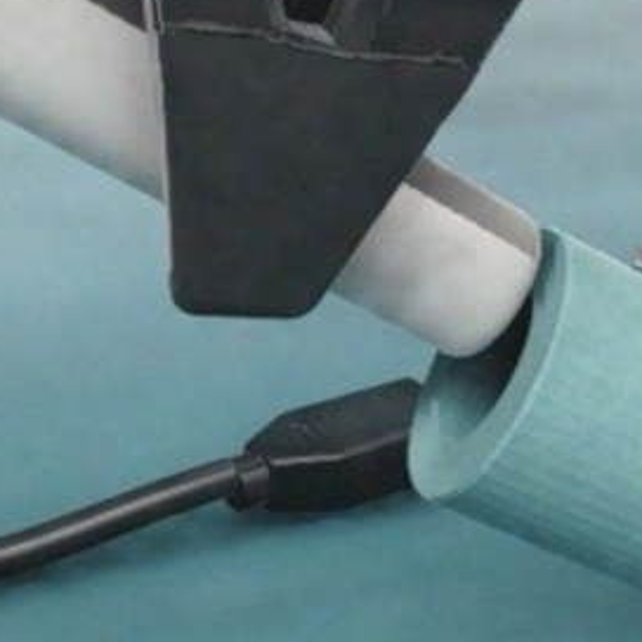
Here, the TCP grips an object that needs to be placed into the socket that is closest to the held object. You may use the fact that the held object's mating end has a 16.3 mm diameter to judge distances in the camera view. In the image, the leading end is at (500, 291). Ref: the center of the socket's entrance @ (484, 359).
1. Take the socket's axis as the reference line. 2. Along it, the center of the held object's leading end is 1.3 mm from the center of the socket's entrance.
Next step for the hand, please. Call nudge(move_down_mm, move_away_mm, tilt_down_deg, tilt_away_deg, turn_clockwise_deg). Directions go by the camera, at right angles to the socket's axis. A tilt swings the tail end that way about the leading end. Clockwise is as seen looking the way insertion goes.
nudge(6.7, -1.1, 3, 2, 0)

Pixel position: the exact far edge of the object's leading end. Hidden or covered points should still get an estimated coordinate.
(474, 280)

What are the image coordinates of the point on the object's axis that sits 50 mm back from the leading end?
(30, 26)

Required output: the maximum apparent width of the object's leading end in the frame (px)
158 px

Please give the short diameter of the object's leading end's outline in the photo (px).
58 px

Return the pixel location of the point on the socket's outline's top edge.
(524, 279)

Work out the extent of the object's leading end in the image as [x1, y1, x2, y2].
[455, 222, 547, 362]

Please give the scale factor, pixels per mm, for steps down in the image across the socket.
10.1

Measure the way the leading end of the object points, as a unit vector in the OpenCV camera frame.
[0.77, 0.46, 0.44]

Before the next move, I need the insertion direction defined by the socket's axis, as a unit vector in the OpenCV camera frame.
[0.80, 0.43, 0.41]

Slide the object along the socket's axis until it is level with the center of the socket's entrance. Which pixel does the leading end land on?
(511, 297)
